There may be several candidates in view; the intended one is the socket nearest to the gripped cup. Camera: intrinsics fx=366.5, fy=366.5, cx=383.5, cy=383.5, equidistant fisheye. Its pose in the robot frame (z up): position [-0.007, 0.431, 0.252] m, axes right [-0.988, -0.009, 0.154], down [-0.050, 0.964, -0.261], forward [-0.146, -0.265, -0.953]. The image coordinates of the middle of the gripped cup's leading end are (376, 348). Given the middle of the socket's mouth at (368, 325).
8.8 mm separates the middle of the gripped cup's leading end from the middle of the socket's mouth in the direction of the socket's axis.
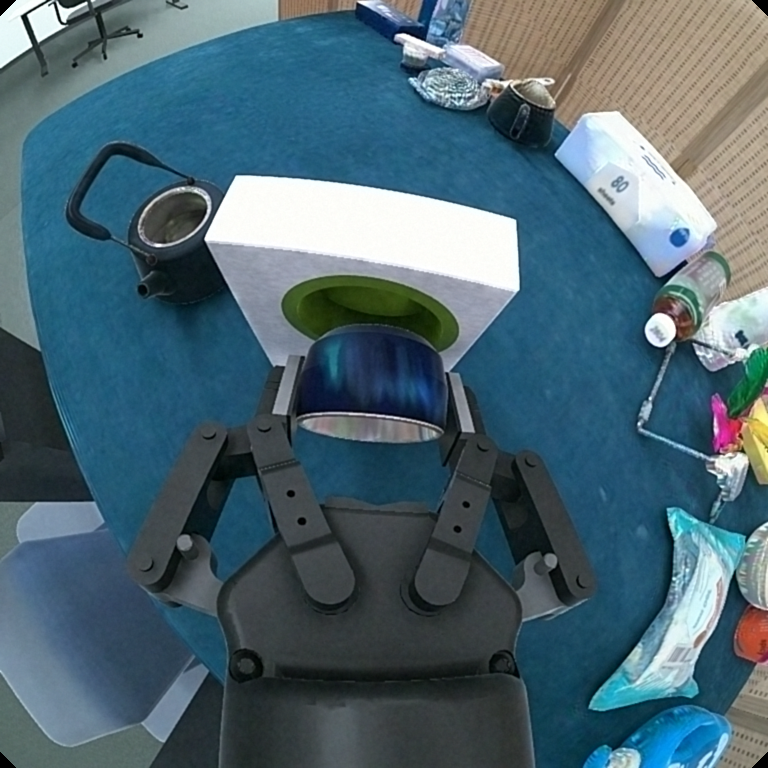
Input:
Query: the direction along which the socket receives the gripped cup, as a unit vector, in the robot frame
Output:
[-0.14, -0.99, 0.00]
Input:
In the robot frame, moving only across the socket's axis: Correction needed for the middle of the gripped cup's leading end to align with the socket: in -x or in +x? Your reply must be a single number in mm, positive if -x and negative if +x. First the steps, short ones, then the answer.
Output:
Move right ≈ -5.0 mm, along [-0.99, 0.14, 0.06]
Move away from the camera ≈ -3.1 mm, along [-0.06, 0.01, -1.00]
x: -5.0 × -0.99 + -3.1 × -0.06 = 5.1 mm
Answer: -5.1
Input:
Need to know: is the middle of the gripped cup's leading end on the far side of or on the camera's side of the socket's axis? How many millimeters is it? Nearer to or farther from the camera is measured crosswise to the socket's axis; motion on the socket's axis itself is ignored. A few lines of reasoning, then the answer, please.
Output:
Leading end at (376, 348), socket at (368, 325)
Gap along the axis ≈ 8.8 mm
Pushed straight in, it lands at (379, 330)
Its miss has a component of 2.9 px away from the camera
Scale that way ≈ 0.95 px/mm
Offset = 2.9 / 0.95 = 3.1 mm
Answer: far side, 3.1 mm
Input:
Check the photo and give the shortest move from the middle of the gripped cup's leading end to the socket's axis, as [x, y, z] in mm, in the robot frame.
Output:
[5.1, -0.7, 2.8]
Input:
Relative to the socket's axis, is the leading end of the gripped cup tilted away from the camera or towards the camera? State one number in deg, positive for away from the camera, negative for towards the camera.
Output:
+1
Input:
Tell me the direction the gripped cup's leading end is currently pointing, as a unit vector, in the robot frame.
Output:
[-0.07, -1.00, -0.02]
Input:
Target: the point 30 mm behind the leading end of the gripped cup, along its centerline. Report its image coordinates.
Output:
(370, 415)
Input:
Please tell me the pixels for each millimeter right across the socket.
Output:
2.3
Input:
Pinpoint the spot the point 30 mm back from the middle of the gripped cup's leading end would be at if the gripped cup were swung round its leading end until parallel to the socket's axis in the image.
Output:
(365, 414)
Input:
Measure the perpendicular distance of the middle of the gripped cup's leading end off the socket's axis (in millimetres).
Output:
5.9 mm
